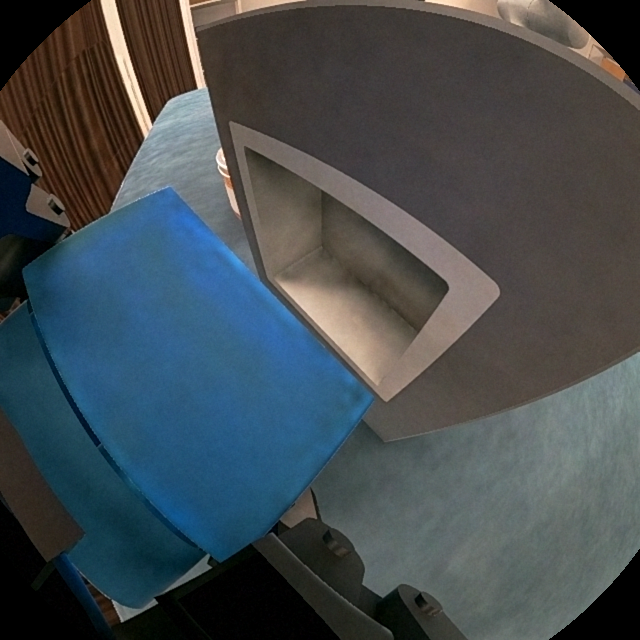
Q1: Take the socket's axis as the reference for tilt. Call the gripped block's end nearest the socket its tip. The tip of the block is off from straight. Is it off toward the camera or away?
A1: away

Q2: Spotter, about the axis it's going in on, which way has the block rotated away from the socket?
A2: Clockwise

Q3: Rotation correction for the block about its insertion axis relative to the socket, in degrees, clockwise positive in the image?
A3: -16
